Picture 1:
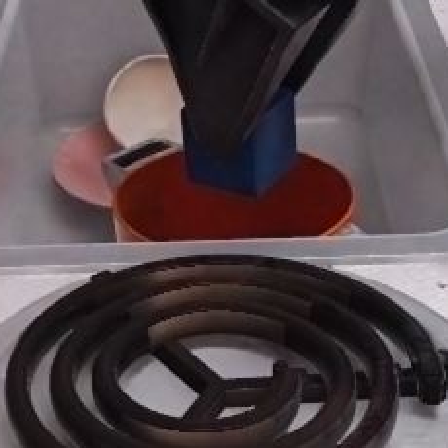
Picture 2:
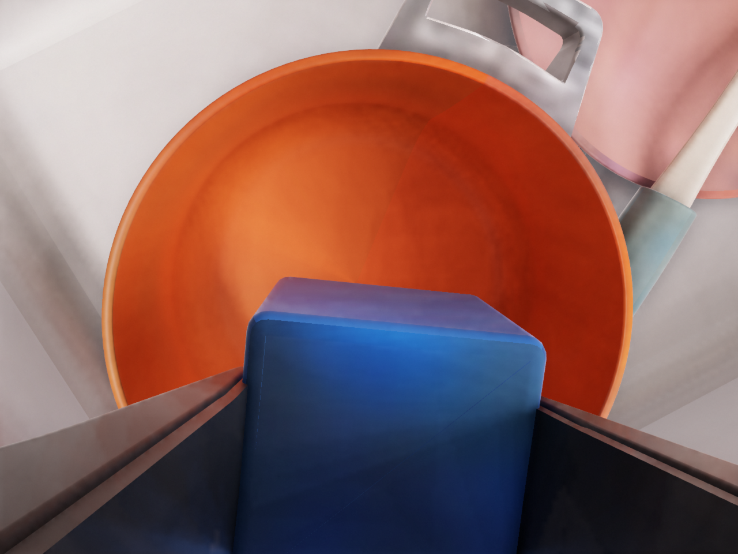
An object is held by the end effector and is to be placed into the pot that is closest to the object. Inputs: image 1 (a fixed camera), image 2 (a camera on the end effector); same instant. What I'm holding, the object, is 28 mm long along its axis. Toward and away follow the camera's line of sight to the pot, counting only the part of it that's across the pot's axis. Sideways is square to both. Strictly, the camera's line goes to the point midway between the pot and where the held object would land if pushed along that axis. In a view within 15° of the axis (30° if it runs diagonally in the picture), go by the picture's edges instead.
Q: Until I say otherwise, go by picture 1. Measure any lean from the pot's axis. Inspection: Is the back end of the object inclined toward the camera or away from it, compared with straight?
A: The back end is inclined 2° toward the camera.
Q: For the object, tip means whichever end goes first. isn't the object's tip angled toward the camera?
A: no
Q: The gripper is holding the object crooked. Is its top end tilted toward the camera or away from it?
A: toward
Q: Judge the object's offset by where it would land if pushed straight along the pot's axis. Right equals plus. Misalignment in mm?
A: 3.5 mm
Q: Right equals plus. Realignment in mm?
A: -3.5 mm
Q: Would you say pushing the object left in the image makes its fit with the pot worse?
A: No
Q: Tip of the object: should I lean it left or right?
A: Left.
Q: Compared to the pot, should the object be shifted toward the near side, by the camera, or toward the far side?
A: Toward the far side, 4.8 mm.
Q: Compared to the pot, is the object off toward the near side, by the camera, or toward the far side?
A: Toward the near side, 4.8 mm.
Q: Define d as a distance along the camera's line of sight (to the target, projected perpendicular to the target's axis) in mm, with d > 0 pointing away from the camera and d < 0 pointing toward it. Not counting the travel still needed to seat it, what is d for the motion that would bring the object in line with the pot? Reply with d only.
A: 4.8
